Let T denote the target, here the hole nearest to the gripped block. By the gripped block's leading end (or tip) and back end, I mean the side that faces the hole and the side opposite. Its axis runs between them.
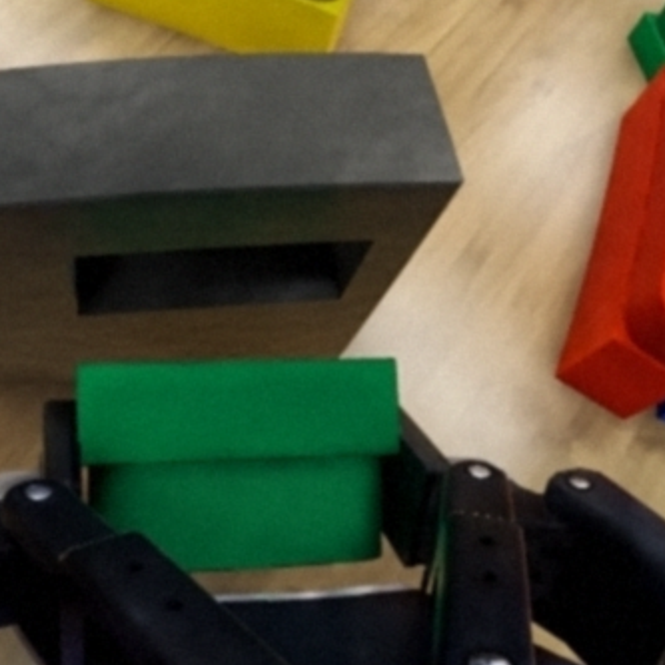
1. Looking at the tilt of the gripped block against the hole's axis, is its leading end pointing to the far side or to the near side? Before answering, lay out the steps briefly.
If it were straight, the gripped block would be seen about 73° from end-on
It's seen about 83° from end-on
Its back end leans 83 - 73 = 10° to the far side, so its leading end points to the near side
So: near side

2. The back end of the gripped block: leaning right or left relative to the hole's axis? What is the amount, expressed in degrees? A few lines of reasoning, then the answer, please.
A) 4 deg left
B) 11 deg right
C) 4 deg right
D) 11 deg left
Leading end at [229, 371]
30 mm back along its center line: [233, 516]
If it were straight, that would be at [243, 514]
The difference has a component of 10.3 px left
At about 4.94 px/mm, that's 10.3 / 4.94 = 2.1 mm
Its back end leans asin(2.1 / 30) = 4° that way, so its leading end points right
So: A

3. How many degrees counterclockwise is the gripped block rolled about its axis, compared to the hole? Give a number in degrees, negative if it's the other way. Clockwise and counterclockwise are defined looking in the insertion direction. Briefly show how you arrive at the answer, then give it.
Across its leading end, its midline runs from [77, 373] to [370, 368]
Matched to the hole, that would run from [77, 374] to [373, 367]
So it's rolled about 3° clockwise
So: -3

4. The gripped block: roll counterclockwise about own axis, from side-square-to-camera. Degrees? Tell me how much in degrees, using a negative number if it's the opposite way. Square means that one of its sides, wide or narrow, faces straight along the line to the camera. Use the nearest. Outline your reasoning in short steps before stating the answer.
Across its leading end, its midline runs from [77, 373] to [370, 368]
Square to the camera, that would run from [80, 377] to [377, 364]
So it's rolled about 10° clockwise
So: -10

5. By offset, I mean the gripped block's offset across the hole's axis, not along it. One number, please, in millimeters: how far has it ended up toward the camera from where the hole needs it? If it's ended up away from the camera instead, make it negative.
+2.0 mm
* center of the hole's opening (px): [217, 279]
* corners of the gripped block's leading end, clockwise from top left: [76, 363], [397, 357], [348, 377], [78, 382]
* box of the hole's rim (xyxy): [66, 239, 374, 316]
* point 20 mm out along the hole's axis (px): [228, 366]
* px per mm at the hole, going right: 4.5
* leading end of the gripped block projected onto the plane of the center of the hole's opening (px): [217, 276]
